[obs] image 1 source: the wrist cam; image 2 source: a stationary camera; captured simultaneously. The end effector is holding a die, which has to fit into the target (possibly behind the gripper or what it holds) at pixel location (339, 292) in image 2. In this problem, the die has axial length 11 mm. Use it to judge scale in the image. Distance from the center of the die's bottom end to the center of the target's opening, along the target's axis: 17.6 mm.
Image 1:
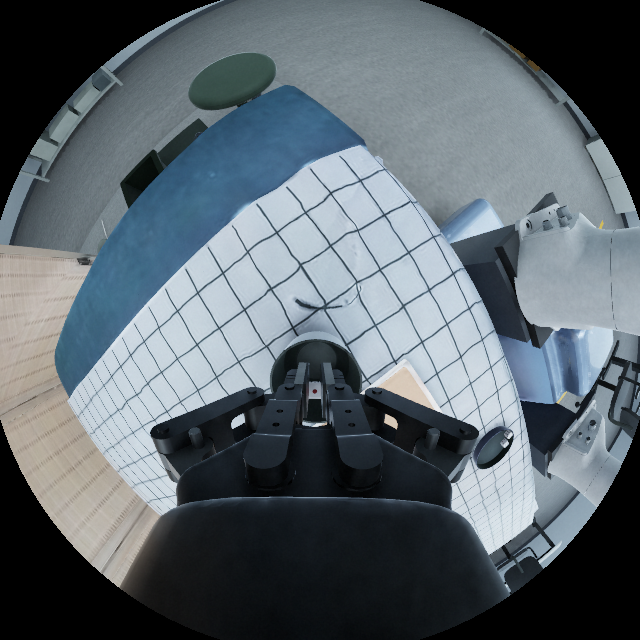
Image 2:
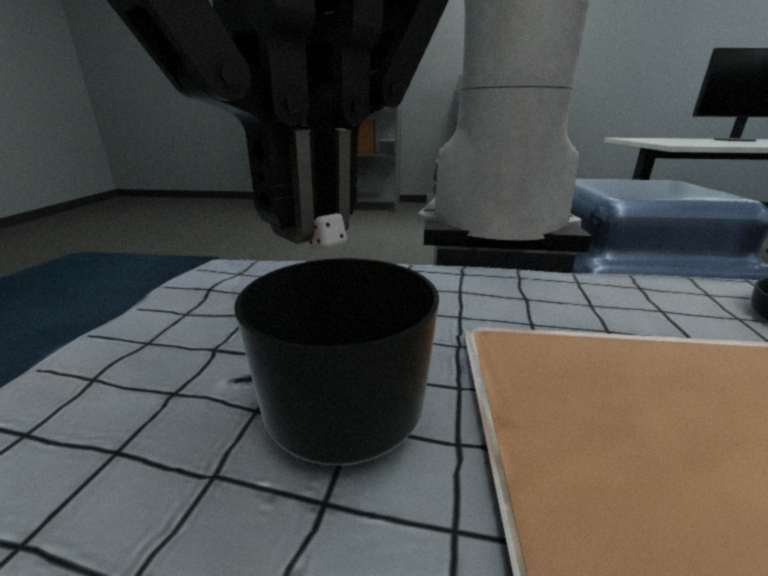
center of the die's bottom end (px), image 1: (314, 388)
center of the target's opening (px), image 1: (315, 384)
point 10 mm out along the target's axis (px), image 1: (315, 389)
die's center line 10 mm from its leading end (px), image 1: (314, 391)
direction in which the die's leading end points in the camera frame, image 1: [-0.01, 0.13, 0.99]
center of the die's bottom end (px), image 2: (328, 246)
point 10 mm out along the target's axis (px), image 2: (338, 268)
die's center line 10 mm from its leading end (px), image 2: (323, 219)
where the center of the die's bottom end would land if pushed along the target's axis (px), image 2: (331, 289)
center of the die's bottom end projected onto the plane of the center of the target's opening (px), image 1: (315, 379)

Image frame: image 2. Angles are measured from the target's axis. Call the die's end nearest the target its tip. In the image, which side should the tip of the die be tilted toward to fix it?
Left

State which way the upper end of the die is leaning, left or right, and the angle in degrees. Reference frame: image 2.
Left, 9 degrees

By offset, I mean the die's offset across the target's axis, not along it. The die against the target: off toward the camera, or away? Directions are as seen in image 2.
away

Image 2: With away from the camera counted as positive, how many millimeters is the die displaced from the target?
3.2 mm

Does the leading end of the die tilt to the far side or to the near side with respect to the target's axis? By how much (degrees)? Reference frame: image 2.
near side, 12°

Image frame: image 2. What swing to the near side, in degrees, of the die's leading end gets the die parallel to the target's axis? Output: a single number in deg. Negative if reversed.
-12

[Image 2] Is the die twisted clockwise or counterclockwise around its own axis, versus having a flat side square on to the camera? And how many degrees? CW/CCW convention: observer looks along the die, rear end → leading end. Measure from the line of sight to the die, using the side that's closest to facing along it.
counterclockwise, 36°
